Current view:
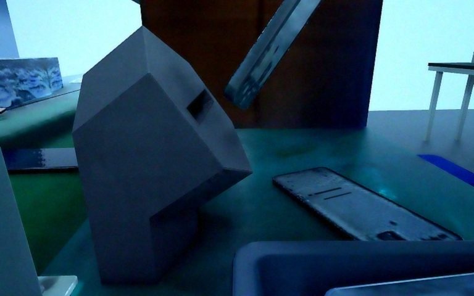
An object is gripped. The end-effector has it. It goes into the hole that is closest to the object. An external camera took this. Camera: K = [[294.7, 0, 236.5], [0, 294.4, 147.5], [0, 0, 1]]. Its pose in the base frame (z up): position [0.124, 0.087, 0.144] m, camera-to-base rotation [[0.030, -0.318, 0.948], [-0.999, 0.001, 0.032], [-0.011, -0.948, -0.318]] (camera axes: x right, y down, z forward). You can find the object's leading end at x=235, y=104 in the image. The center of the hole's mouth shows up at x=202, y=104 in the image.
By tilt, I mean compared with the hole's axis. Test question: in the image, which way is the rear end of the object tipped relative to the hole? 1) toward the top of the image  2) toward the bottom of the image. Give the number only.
1
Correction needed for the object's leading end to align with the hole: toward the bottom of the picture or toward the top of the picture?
up
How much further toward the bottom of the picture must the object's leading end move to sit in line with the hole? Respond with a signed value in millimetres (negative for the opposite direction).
-13.4
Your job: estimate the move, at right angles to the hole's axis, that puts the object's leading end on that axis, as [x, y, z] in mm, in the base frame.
[3.4, 7.6, 10.8]
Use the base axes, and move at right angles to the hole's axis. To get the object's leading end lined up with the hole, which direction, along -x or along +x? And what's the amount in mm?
Unclear from this view: somewhere between 1.0 mm +x and 15.0 mm +x. I'd look again from closer, or from another side.
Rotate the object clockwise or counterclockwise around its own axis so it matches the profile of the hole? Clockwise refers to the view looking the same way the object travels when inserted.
counterclockwise
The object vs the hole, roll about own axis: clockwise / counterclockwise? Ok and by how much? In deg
clockwise, 16.0°
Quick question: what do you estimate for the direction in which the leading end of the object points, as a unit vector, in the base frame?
[-0.16, 0.58, -0.80]
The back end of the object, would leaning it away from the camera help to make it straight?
No
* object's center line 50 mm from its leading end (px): x=277, y=43
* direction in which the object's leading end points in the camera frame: [-0.57, 0.81, 0.12]
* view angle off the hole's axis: 77.6°
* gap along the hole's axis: 18.9 mm
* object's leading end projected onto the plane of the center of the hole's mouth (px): x=213, y=120
